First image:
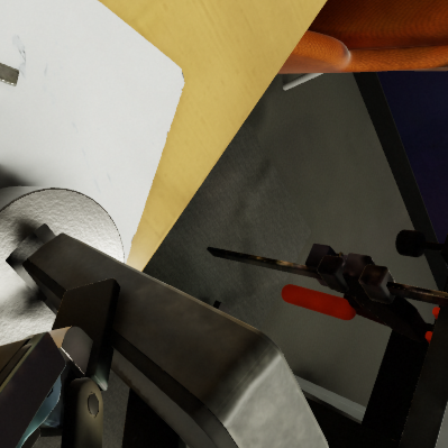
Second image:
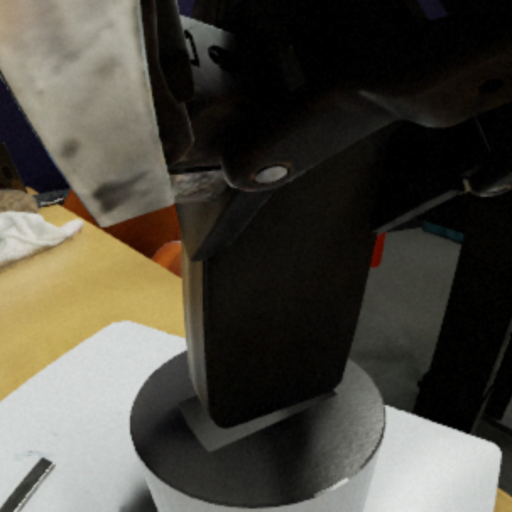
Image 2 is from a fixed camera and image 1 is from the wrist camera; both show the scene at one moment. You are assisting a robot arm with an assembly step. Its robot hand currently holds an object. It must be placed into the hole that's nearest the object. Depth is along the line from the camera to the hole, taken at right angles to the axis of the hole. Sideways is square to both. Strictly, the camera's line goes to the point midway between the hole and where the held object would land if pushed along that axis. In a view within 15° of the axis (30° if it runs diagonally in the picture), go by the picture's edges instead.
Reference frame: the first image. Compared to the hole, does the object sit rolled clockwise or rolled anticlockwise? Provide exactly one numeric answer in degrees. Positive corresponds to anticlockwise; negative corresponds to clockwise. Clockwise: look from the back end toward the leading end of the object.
-4.1
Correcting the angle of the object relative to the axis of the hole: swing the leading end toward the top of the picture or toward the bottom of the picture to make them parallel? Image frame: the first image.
down
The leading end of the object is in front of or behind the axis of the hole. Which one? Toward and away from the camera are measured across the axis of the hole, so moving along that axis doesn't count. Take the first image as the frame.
behind
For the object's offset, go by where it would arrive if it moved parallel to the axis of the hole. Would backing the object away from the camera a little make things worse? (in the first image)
Yes
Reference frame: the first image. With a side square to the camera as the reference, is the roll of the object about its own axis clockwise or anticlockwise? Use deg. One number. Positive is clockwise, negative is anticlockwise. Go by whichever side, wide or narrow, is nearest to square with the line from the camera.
13.9
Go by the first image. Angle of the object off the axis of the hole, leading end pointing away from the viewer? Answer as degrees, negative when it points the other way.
1.1
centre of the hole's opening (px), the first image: [55, 274]
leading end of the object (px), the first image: [63, 279]
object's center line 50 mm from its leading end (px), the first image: [110, 315]
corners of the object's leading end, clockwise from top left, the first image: [20, 264], [59, 232], [101, 292], [67, 324]
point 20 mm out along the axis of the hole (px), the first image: [73, 283]
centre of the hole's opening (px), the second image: [257, 398]
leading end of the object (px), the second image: [265, 388]
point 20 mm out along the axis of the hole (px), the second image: [255, 352]
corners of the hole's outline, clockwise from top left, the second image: [173, 404], [294, 357], [339, 393], [208, 453]
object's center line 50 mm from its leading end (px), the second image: [275, 262]
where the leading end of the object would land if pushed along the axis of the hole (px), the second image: [265, 392]
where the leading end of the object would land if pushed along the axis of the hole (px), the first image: [61, 278]
